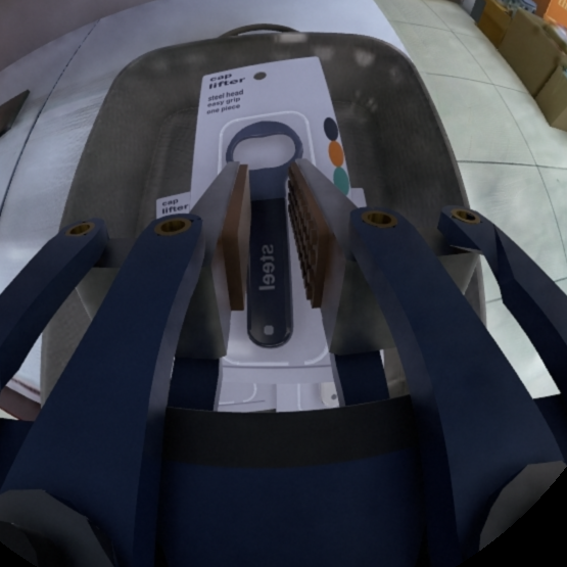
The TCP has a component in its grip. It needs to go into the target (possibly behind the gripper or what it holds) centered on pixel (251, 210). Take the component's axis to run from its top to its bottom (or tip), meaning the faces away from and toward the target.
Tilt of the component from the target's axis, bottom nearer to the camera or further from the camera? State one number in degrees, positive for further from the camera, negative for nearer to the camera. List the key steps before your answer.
Bottom at [266, 183]
10 mm back along its center line: [262, 172]
If it were straight, that would be at [264, 171]
The difference has a component of 0.2 px nearer to the camera
At about 2.15 px/mm, that's 0.2 / 2.15 = 0.1 mm
Its top leans asin(0.1 / 10) = 1° that way, so its bottom points further from the camera
Answer: 1
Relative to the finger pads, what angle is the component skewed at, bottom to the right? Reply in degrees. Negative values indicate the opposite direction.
9
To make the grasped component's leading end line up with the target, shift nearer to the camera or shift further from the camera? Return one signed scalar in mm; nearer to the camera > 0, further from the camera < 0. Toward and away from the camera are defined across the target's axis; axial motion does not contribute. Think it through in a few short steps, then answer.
Bottom at [266, 183], target at [251, 210]
Gap along the axis ≈ 15.1 mm
Pushed straight in, it lands at [268, 199]
Its miss has a component of 7.5 px further from the camera
Scale that way ≈ 1.91 px/mm
Offset = 7.5 / 1.91 = 3.9 mm
Answer: 3.9
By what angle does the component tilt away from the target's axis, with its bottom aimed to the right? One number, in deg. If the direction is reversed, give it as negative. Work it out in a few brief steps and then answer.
Bottom at [266, 183]
10 mm back along its center line: [262, 172]
If it were straight, that would be at [264, 171]
The difference has a component of 2.8 px to the left
At about 2.53 px/mm, that's 2.8 / 2.53 = 1.1 mm
Its top leans asin(1.1 / 10) = 6° that way, so its bottom points to the right
Answer: 6
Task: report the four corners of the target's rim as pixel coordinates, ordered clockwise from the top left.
[128, 57], [396, 41], [461, 488], [48, 452]
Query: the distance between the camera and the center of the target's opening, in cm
13.0 cm
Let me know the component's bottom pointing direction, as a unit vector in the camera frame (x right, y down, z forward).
[0.24, 0.32, 0.92]
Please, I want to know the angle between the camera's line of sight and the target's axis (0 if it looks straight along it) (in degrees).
25°
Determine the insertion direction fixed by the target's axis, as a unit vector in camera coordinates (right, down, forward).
[0.13, 0.35, 0.93]
